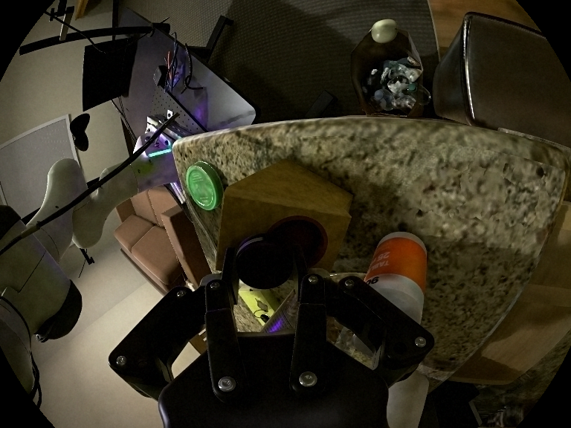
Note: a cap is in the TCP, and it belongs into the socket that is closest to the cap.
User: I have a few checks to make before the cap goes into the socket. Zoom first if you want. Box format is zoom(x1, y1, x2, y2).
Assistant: zoom(160, 170, 370, 380)
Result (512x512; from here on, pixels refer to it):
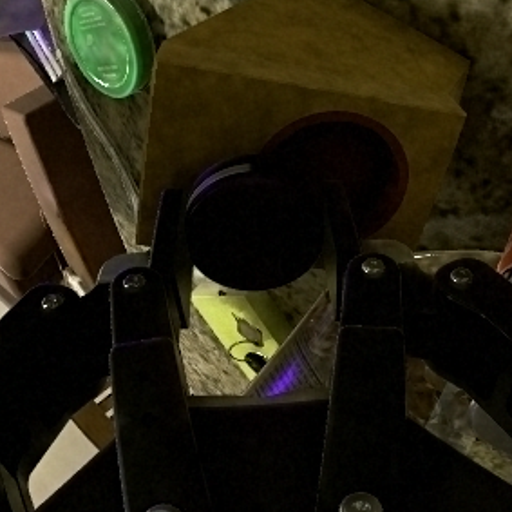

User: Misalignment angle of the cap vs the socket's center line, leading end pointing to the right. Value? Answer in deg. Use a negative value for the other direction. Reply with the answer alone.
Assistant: 0

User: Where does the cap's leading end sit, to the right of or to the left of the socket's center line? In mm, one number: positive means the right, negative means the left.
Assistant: -24.1

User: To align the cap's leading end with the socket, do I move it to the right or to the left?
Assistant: right

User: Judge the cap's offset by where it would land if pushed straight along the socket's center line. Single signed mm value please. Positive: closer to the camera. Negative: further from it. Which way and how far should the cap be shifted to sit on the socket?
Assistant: 4.5

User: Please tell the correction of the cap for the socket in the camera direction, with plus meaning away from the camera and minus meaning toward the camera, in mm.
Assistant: -4.5 mm

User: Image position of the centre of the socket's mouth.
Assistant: [330, 185]

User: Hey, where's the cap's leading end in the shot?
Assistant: [253, 211]

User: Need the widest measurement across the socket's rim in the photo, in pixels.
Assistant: 141

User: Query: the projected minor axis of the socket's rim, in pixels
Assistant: 118

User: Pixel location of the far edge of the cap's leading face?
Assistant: [264, 262]

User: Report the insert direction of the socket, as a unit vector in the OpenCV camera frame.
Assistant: [-0.11, -0.39, 0.91]

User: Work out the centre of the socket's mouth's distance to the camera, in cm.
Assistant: 15.7 cm

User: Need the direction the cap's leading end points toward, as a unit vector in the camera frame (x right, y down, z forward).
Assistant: [-0.11, -0.39, 0.91]

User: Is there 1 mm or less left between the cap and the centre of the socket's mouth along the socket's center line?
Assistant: yes

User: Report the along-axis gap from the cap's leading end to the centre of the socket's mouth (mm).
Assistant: 0.6

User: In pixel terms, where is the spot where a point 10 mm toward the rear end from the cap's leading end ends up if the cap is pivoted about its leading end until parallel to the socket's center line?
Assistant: [254, 231]

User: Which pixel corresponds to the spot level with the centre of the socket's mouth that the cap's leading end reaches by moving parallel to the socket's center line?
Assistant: [253, 210]
